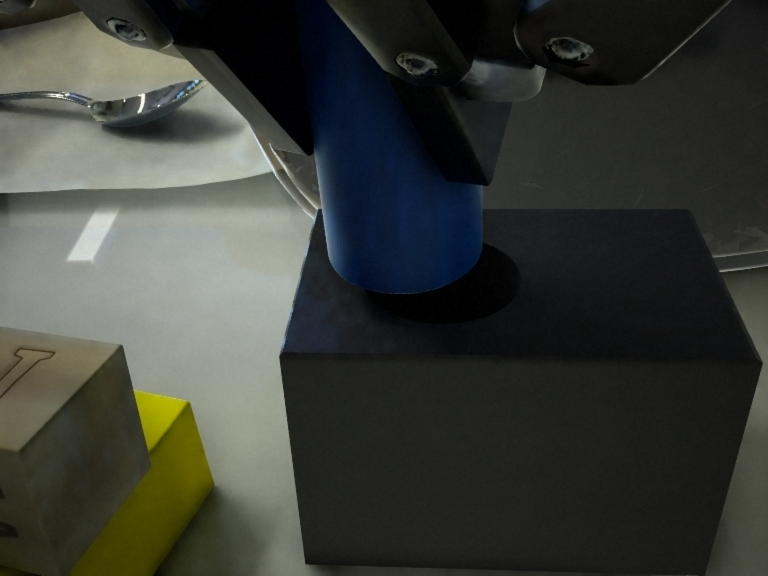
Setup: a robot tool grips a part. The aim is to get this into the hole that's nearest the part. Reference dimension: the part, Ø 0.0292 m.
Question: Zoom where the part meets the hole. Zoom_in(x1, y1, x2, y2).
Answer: zoom_in(210, 0, 580, 370)
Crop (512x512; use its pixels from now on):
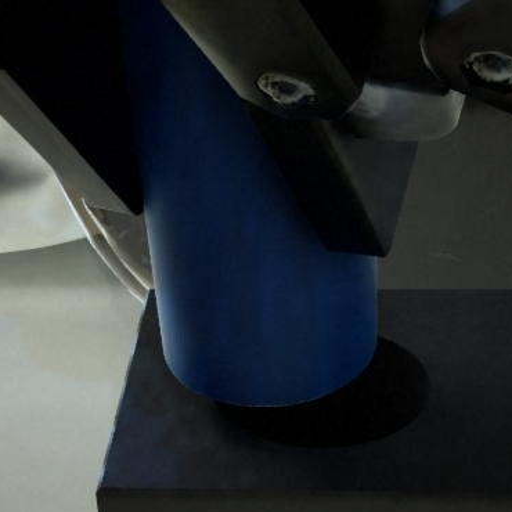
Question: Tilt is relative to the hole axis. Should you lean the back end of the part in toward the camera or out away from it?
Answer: away
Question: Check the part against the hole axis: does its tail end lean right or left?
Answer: left
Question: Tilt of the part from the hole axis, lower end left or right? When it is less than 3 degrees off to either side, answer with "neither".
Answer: neither
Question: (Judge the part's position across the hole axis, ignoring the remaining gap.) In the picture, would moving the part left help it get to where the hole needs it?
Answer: No
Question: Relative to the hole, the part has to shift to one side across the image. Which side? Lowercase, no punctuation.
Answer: right
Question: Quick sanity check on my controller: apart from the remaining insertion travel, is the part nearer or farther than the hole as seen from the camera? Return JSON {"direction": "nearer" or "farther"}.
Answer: {"direction": "nearer"}
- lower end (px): (269, 342)
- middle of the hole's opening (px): (320, 382)
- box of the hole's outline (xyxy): [211, 326, 430, 448]
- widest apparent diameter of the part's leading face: 213 px
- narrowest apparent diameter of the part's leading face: 124 px
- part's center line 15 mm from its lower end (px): (263, 247)
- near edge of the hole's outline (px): (322, 448)
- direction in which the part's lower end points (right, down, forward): [0.07, 0.78, 0.62]
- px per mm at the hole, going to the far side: 3.9
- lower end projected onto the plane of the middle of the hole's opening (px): (270, 389)
